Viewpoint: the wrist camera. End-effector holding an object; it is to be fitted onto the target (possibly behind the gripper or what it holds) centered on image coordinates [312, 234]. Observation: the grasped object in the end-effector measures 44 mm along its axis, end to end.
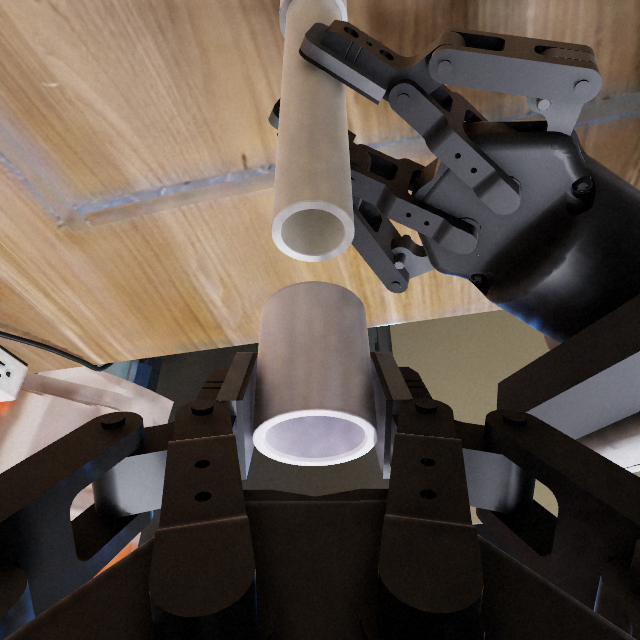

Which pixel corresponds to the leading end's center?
(313, 316)
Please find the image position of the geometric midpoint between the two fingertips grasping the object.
(314, 388)
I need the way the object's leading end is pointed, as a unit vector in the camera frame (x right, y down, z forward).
[-0.02, -0.78, 0.63]
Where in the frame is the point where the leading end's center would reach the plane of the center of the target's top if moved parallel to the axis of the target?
(313, 268)
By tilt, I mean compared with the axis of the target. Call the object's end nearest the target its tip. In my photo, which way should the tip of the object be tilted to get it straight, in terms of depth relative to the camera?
Toward the camera
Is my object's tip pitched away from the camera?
Yes.
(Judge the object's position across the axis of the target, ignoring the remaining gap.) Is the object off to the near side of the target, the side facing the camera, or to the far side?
far
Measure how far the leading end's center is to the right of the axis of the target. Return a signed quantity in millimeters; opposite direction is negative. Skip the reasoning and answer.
0.4
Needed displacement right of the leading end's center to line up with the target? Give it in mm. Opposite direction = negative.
-0.4
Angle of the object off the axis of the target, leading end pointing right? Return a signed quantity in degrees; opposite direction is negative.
-0.9
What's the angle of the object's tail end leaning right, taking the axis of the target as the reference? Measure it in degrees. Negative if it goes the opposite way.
0.9
